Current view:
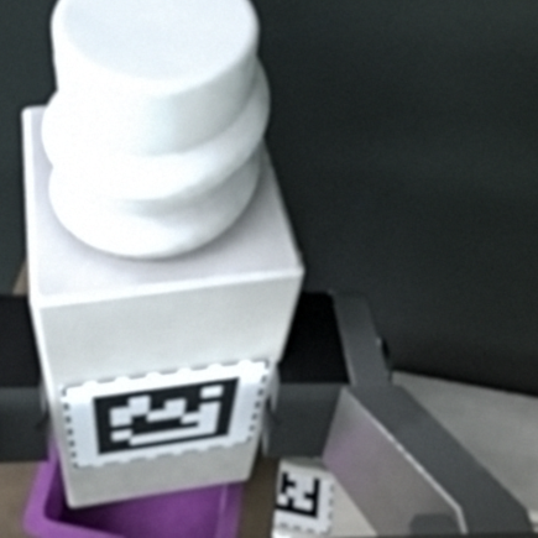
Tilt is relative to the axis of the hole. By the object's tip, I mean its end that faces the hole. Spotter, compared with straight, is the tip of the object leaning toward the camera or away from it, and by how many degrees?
Toward the camera, 2°

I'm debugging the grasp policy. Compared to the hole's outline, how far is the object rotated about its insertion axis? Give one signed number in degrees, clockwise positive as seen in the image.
-20°

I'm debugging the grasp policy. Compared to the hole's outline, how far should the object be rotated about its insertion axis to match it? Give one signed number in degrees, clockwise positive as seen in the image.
20°

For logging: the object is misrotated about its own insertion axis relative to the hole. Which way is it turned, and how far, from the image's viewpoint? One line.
counterclockwise 20 degrees
